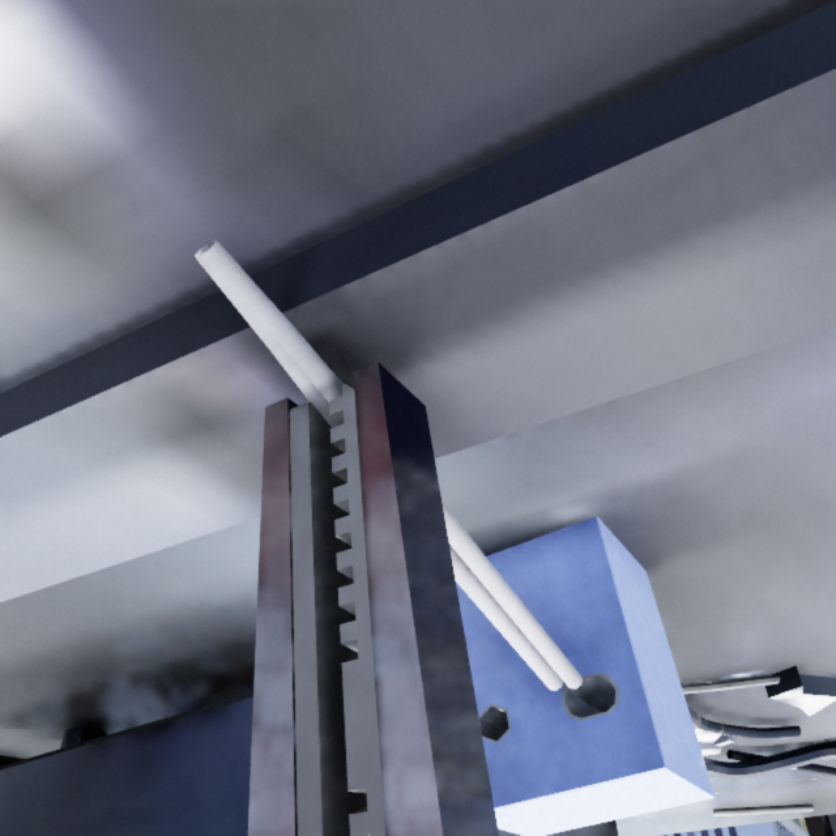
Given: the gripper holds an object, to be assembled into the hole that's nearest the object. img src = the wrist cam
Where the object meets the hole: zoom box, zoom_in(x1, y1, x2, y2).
zoom_in(460, 550, 650, 740)
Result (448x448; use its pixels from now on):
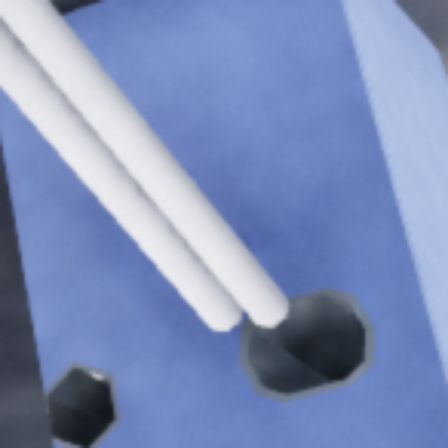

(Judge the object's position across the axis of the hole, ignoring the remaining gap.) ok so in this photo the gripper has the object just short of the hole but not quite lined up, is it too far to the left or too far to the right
too far to the left

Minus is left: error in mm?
-1.5 mm

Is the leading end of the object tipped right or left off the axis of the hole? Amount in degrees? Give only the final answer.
1° right

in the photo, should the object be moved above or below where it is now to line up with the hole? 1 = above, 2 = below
2

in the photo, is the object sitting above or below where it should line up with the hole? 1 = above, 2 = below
1

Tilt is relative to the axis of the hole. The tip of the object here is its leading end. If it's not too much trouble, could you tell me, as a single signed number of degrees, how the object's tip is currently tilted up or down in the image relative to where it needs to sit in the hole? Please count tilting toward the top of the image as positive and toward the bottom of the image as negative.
-14°

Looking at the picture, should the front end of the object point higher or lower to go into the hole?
higher

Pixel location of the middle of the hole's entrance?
(305, 344)

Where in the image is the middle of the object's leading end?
(250, 314)

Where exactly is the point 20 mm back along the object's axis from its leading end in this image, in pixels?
(134, 175)

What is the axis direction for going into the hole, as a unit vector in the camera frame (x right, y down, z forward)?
[0.51, 0.48, 0.71]

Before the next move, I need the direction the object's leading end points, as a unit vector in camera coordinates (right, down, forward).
[0.50, 0.67, 0.55]

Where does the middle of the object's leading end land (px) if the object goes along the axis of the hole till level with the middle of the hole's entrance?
(286, 338)

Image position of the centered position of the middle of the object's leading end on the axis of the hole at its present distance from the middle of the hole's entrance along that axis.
(269, 320)
